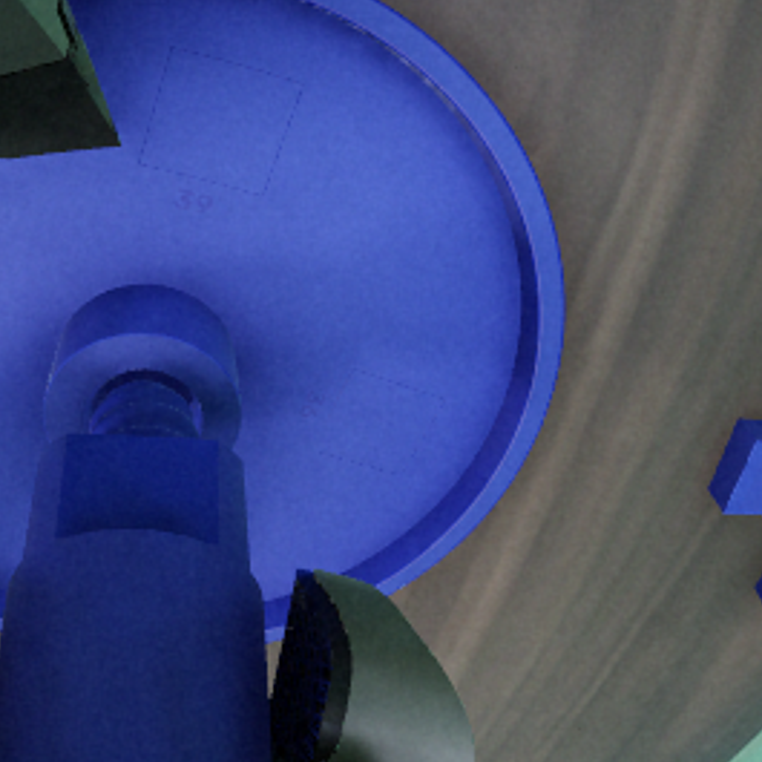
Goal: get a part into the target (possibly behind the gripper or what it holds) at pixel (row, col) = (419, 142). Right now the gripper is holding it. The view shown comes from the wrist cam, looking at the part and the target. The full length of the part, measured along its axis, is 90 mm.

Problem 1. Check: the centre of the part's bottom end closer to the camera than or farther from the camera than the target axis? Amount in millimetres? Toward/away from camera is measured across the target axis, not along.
Closer, 6.0 mm
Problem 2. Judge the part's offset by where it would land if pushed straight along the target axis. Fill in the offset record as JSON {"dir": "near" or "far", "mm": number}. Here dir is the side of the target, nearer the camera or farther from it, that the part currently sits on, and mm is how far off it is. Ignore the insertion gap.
{"dir": "near", "mm": 6.0}
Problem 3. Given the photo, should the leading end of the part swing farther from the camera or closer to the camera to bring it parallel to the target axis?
Farther
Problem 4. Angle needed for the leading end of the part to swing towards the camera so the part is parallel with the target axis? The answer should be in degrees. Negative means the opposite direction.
-9
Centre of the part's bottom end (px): (144, 409)
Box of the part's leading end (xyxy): [101, 377, 187, 439]
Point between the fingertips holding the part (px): (136, 622)
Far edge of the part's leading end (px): (142, 439)
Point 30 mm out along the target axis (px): (137, 508)
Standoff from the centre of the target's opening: 5.2 mm
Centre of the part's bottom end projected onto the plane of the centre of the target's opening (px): (145, 396)
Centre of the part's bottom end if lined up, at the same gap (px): (141, 432)
